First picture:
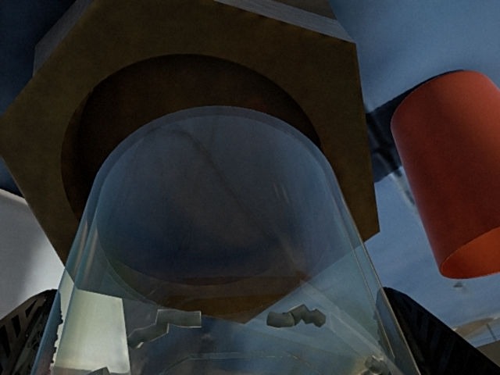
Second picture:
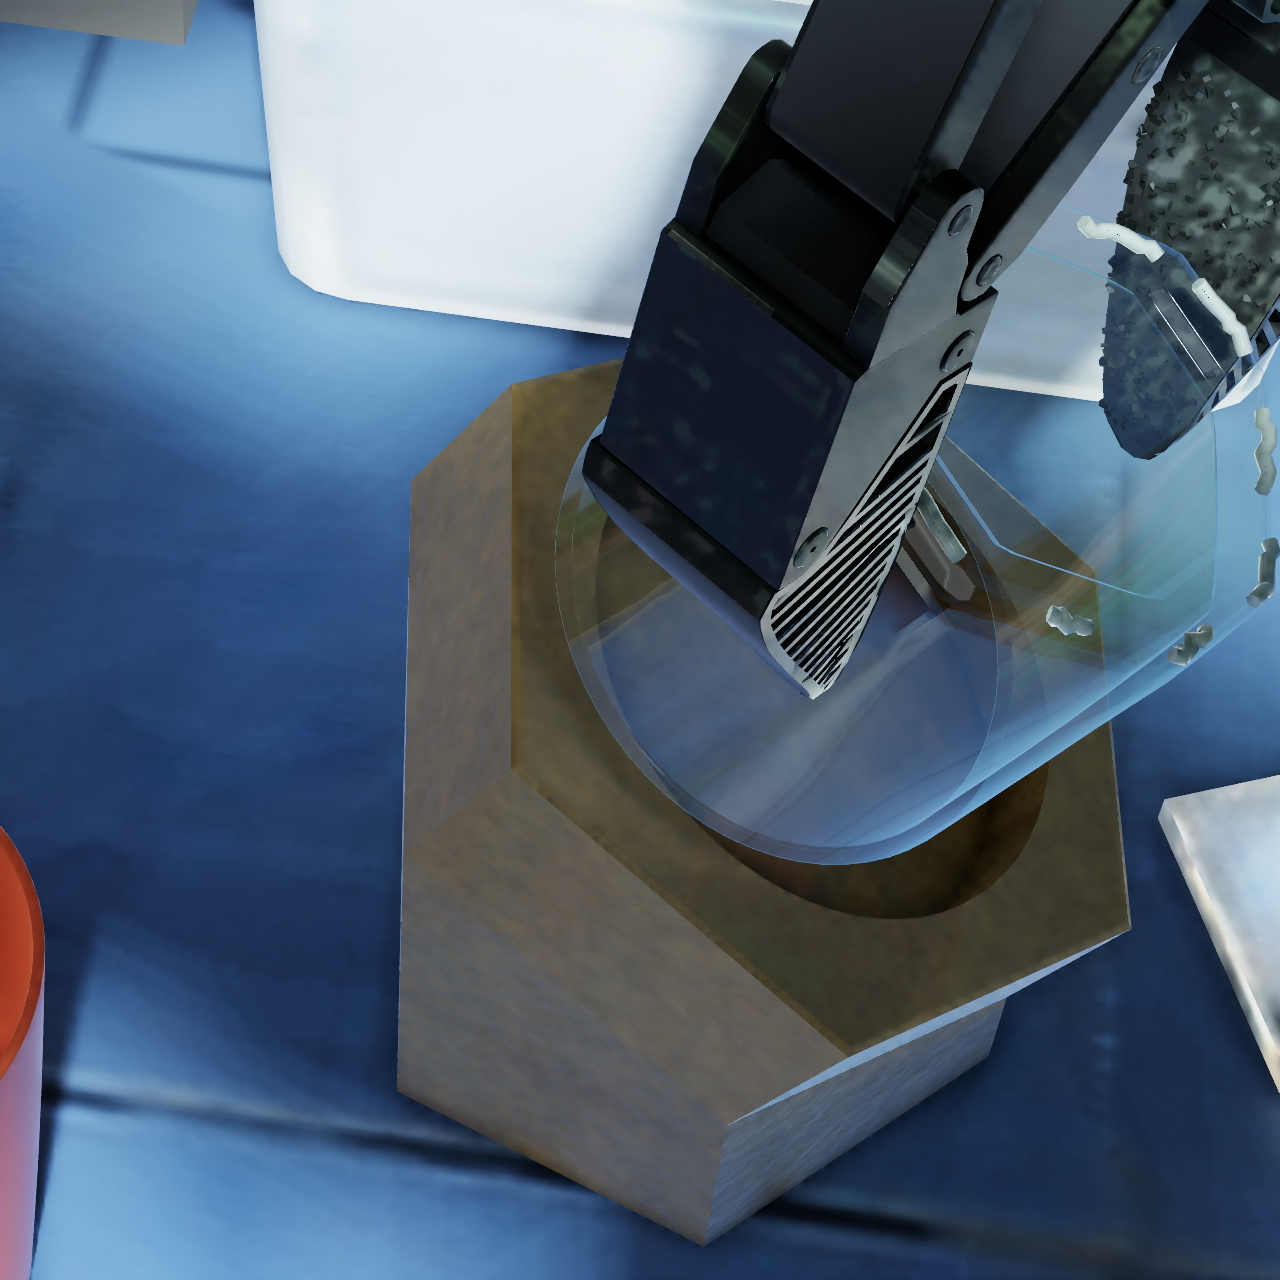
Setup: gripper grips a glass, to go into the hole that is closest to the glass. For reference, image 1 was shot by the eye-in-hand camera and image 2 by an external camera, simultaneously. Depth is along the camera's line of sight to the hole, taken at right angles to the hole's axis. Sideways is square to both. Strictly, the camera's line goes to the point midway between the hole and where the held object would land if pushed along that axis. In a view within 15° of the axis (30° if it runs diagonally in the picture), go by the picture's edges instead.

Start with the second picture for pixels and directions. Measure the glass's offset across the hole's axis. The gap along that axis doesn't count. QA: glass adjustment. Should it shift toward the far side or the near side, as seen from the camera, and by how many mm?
Far side, 8 mm

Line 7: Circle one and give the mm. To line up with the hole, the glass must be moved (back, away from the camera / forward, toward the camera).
Back, away from the camera, 8 mm

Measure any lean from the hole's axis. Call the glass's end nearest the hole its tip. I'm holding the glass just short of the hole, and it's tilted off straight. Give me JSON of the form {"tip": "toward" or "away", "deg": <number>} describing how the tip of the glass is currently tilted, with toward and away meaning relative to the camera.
{"tip": "away", "deg": 6}

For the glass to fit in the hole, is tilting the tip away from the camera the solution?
No

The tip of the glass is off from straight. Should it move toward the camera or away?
toward

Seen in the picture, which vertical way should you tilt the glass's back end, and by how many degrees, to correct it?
Up, 2°

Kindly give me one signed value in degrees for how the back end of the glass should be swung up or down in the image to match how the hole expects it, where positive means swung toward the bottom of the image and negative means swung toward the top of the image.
-2°

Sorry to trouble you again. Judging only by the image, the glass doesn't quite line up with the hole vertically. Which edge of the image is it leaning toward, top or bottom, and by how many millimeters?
Top, 9 mm

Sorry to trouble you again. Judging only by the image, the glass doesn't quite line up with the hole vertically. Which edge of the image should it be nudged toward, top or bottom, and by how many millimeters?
Bottom, 9 mm
